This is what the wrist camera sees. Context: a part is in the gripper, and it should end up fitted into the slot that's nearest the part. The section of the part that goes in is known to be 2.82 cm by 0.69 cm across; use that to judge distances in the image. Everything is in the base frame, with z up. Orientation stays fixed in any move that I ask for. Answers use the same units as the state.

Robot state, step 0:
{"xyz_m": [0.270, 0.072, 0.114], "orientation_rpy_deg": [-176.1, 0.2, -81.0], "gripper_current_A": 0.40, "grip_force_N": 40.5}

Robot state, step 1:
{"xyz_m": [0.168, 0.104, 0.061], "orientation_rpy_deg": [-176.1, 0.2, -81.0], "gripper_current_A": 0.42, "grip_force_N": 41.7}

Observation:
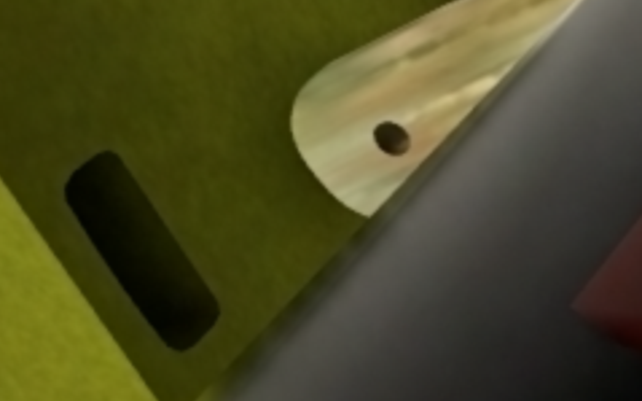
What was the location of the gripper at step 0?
[0.270, 0.072, 0.114]
